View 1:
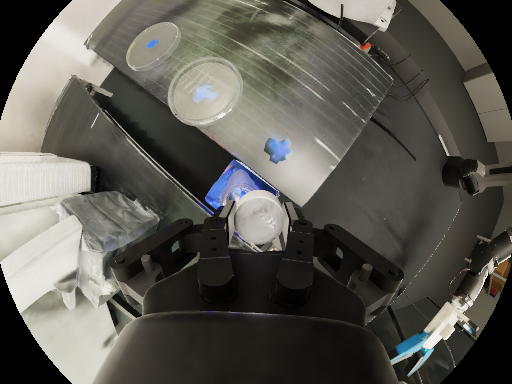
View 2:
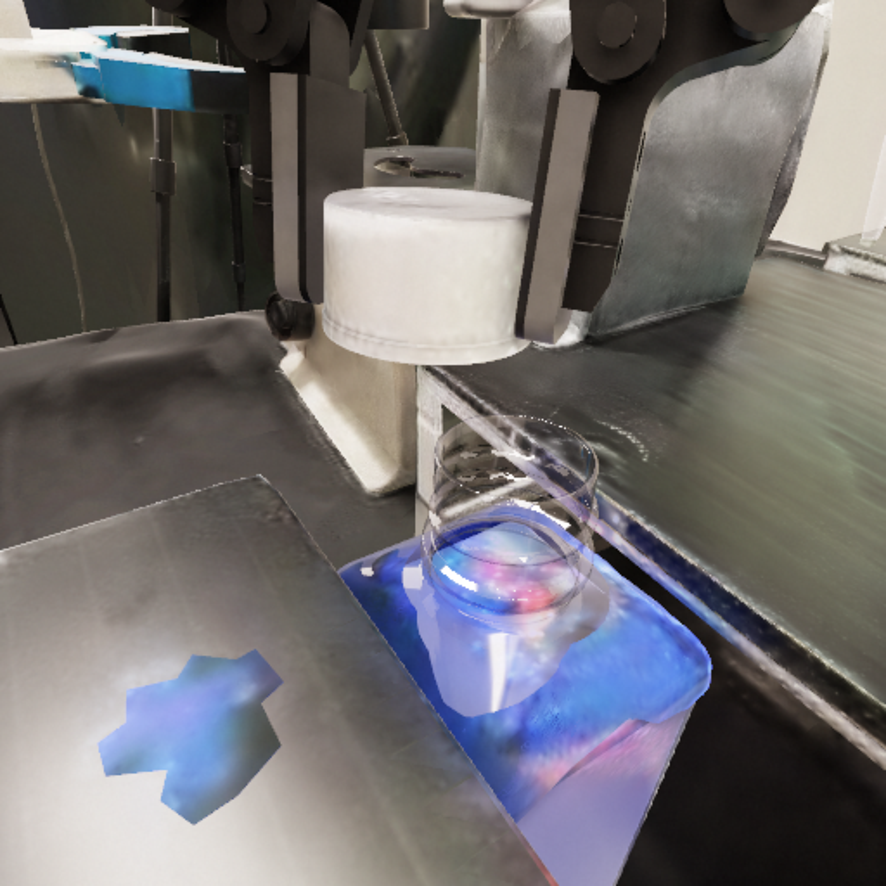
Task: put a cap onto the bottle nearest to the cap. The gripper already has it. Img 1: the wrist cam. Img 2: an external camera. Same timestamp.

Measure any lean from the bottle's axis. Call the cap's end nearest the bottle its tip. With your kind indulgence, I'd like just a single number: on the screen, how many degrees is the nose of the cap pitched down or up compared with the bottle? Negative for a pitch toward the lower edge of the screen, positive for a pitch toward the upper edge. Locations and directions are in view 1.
+4.9°
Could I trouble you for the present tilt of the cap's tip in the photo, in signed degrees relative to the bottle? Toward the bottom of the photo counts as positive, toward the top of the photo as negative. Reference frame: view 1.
-4.9°
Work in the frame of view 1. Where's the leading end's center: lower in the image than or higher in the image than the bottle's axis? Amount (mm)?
lower, 2 mm
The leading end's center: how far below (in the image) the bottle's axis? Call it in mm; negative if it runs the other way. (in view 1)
2
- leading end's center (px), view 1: (259, 212)
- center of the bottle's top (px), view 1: (239, 204)
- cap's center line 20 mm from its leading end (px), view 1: (259, 220)
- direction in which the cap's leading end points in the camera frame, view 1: [0.02, -0.20, 0.98]
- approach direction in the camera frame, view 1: [0.03, -0.12, 0.99]
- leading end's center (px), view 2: (428, 327)
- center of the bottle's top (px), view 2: (515, 452)
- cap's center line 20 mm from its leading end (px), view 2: (433, 220)
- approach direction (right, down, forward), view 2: [-0.03, 0.83, 0.55]
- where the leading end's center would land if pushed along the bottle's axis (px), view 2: (426, 428)
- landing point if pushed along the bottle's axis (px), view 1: (259, 207)
